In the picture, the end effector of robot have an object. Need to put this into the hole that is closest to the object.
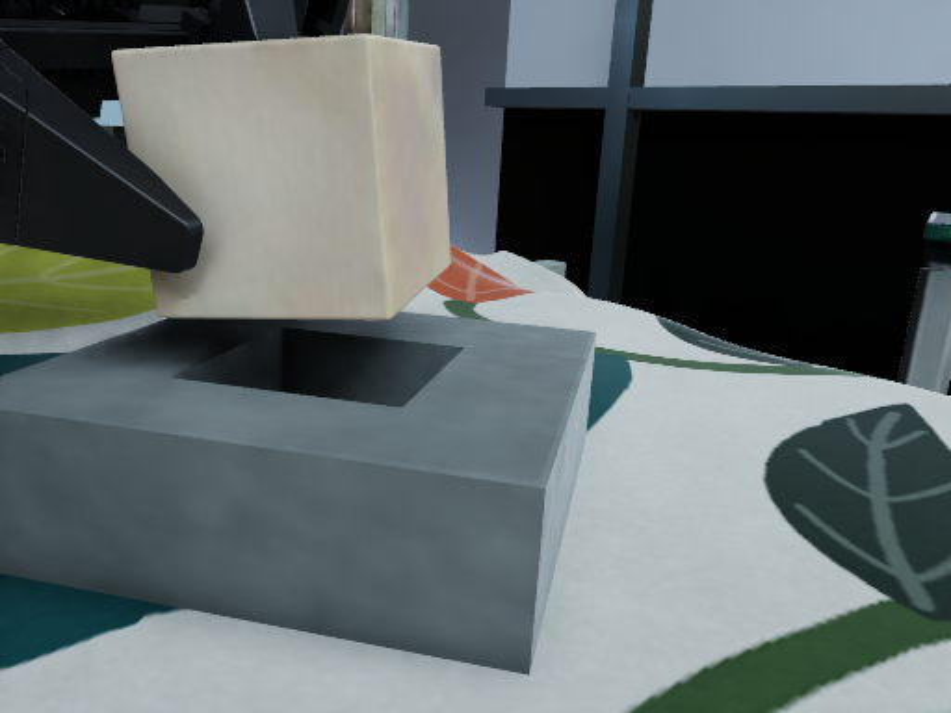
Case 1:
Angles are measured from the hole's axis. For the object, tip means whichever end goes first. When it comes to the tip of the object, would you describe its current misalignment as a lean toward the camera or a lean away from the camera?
Away

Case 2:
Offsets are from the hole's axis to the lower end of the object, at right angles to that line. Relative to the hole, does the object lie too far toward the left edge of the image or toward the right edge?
It lies too far toward the left edge.

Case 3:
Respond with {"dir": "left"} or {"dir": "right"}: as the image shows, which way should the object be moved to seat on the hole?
{"dir": "right"}

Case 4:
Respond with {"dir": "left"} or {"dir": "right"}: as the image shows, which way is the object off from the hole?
{"dir": "left"}

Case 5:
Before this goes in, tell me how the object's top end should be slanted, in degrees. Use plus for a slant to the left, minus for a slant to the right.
-6.4°
